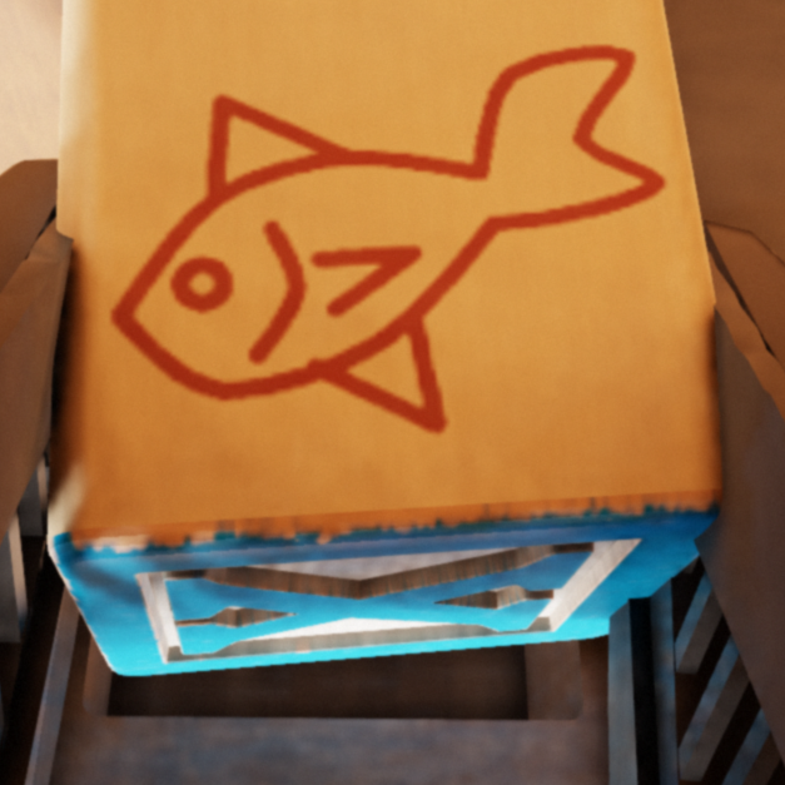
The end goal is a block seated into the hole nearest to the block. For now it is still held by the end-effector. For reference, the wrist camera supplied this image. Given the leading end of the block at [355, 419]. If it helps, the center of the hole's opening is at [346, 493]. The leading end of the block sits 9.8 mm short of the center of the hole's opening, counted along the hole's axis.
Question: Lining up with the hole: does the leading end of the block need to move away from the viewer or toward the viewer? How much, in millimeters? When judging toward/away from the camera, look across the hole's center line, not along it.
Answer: 0.0 mm
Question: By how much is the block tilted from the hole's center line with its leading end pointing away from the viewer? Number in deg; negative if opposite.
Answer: 12
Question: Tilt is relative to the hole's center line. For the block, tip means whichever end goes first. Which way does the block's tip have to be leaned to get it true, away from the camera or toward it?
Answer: Toward
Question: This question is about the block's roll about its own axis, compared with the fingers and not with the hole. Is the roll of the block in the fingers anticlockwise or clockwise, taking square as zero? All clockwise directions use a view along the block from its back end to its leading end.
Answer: anticlockwise
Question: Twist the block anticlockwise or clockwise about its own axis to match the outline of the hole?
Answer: clockwise
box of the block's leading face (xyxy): [111, 206, 611, 681]
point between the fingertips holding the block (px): [385, 284]
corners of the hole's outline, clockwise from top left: [137, 295], [553, 321], [585, 720], [80, 715]
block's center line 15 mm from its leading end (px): [372, 330]
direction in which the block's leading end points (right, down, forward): [-0.18, 0.42, 0.89]
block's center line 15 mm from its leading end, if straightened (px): [379, 279]
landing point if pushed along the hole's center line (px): [342, 493]
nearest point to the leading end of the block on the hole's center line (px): [359, 420]
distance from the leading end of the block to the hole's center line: 0.3 mm
